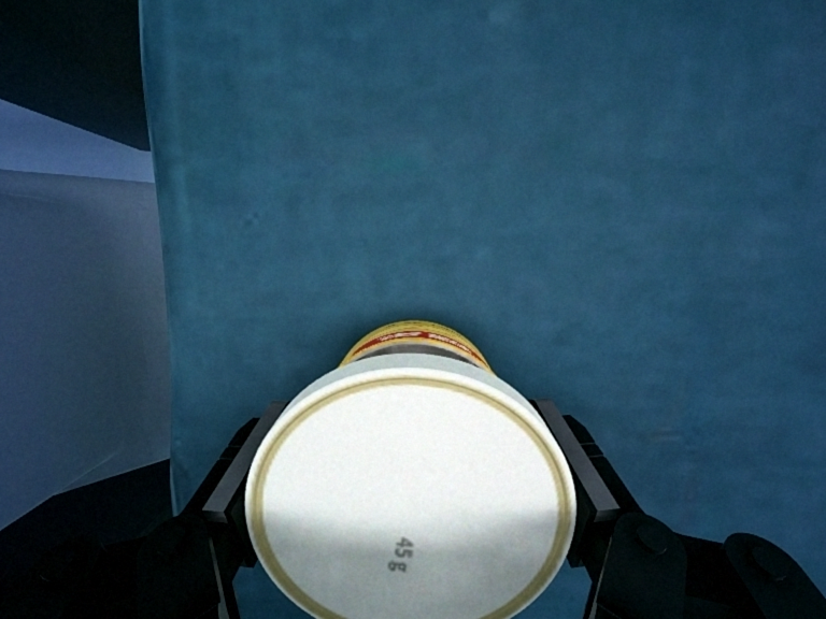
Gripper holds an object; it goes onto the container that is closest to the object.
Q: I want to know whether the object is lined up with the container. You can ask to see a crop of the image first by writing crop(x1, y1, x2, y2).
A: crop(210, 109, 720, 619)
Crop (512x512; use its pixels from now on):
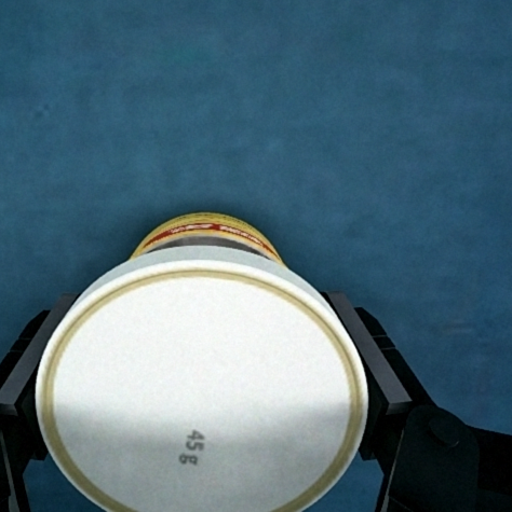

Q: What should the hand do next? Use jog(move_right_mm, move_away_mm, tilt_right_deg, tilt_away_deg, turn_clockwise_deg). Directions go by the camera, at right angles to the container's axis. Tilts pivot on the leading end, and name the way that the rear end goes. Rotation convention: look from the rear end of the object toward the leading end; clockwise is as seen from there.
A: jog(0.3, 3.4, 0, -5, 0)

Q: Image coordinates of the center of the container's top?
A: (204, 335)

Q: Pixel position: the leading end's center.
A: (201, 386)

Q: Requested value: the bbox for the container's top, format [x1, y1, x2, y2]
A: [97, 232, 312, 430]

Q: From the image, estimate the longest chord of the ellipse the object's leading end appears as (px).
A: 303 px

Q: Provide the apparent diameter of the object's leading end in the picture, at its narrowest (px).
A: 255 px

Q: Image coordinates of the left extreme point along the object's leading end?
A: (51, 380)

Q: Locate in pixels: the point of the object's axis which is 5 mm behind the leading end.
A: (200, 401)

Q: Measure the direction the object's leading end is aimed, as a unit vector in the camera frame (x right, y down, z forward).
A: [0.02, -0.24, 0.97]

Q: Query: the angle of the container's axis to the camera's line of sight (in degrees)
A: 29 degrees

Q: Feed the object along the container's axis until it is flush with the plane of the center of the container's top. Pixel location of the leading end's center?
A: (203, 326)

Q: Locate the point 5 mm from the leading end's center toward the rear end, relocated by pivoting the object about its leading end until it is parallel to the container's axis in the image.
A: (200, 400)
